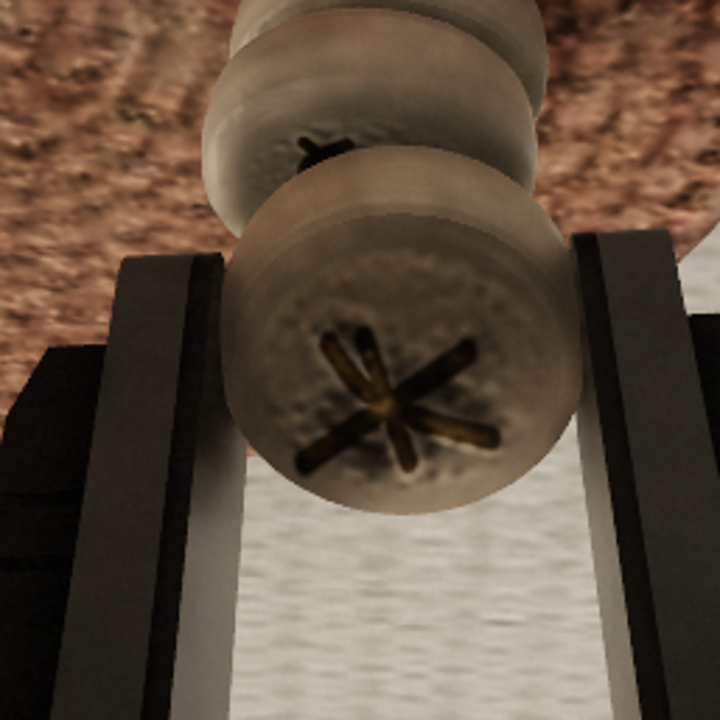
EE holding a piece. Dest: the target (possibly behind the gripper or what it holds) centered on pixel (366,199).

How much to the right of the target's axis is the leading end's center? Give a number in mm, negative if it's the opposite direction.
3
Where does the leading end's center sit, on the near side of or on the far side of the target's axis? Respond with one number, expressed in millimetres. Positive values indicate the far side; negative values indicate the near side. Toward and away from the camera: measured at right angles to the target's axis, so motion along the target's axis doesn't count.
0
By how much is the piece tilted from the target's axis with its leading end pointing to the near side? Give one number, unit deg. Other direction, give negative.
-21
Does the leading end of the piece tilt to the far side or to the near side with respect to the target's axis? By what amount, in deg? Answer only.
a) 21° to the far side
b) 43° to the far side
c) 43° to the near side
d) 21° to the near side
a
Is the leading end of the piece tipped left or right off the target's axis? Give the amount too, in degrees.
Left, 1°
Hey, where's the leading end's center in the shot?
[401, 289]
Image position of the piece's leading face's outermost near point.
[408, 135]
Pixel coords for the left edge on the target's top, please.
[200, 189]
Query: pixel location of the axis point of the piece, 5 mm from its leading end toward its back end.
[401, 335]
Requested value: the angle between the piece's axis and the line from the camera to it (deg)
37°
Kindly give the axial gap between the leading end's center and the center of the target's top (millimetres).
7 mm
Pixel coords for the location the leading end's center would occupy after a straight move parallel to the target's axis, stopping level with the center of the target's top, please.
[405, 204]
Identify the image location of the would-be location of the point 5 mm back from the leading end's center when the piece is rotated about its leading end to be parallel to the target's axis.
[399, 353]
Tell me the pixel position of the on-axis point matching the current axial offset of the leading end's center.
[361, 284]
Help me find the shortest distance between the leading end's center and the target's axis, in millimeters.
3 mm
